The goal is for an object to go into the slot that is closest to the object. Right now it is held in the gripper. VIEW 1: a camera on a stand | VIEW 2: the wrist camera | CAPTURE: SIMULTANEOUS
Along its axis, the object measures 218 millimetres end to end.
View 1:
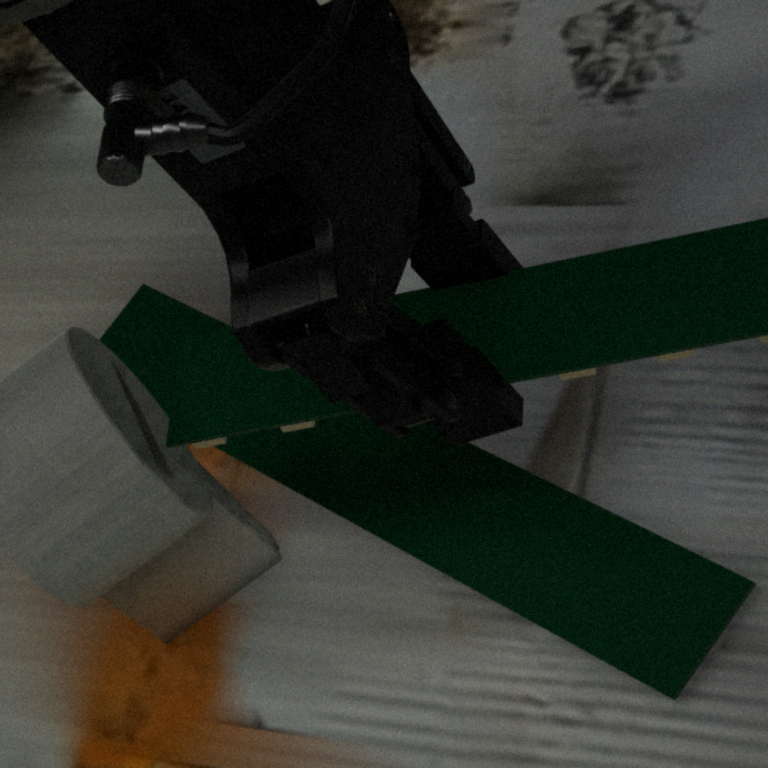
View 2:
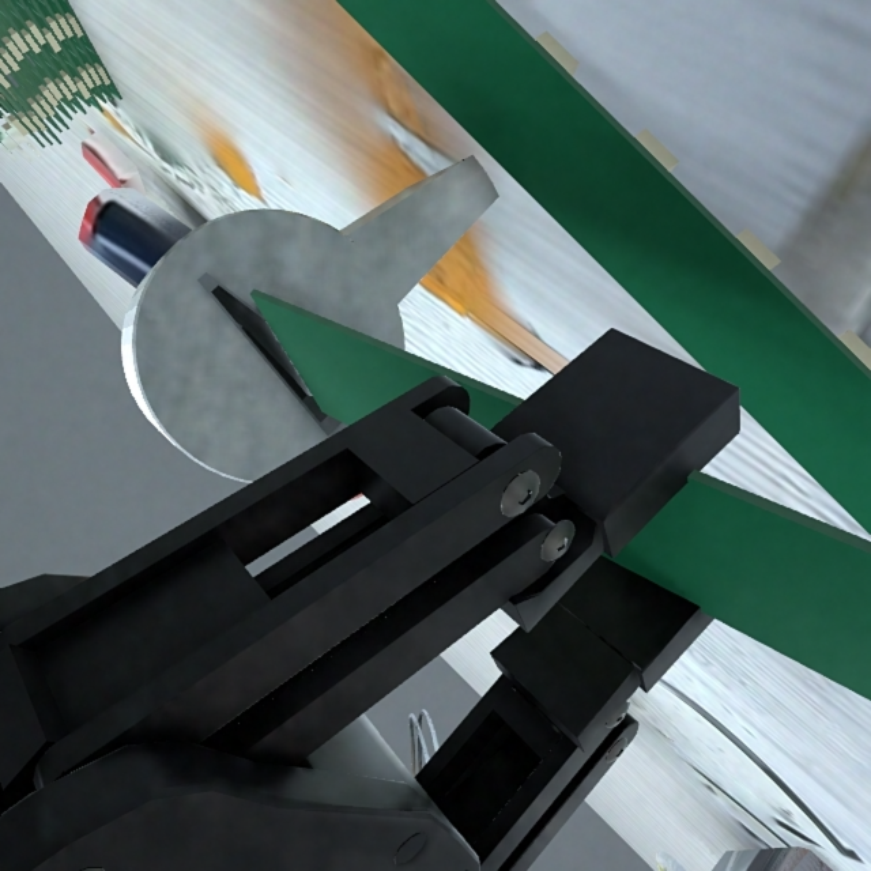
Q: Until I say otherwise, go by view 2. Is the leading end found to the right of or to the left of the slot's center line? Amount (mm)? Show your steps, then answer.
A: Leading end at (293, 351), slot at (279, 349)
Gap along the axis ≈ 9.9 mm
Pushed straight in, it lands at (280, 351)
Its miss has a component of 1.1 px right
Scale that way ≈ 5.05 px/mm
Offset = 1.1 / 5.05 = 0.2 mm
Answer: right, 0.2 mm
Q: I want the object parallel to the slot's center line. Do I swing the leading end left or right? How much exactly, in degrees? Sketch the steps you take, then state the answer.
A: Leading end at (293, 351)
50 mm back along its center line: (502, 449)
If it were straight, that would be at (395, 350)
The difference has a component of 126.8 px right
At about 6.6 px/mm, that's 126.8 / 6.6 = 19.2 mm
Its back end leans asin(19.2 / 50) = 23° that way, so its leading end points left
Answer: right, 23°
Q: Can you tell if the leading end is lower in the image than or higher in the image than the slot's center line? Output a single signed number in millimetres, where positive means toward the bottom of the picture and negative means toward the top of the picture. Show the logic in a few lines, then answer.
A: Leading end at (293, 351), slot at (279, 349)
Gap along the axis ≈ 9.9 mm
Pushed straight in, it lands at (280, 351)
Its miss has a component of 1.6 px toward the bottom of the picture
Scale that way ≈ 5.12 px/mm
Offset = 1.6 / 5.12 = 0.3 mm
Answer: 0.3
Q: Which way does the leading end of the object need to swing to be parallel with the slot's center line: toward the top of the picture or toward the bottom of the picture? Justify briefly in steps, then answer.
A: Leading end at (293, 351)
50 mm back along its center line: (502, 449)
If it were straight, that would be at (395, 350)
The difference has a component of 104.8 px toward the bottom of the picture
At about 7.35 px/mm, that's 104.8 / 7.35 = 14.3 mm
Its back end leans asin(14.3 / 50) = 17° that way, so its leading end points toward the top of the picture
Answer: down
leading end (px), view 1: (176, 394)
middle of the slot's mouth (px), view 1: (141, 419)
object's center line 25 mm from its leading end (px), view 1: (274, 375)
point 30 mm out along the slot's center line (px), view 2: (324, 349)
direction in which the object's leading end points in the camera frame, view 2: [-0.72, -0.35, 0.60]
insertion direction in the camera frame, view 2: [-0.42, -0.10, 0.90]
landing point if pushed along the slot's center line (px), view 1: (142, 420)
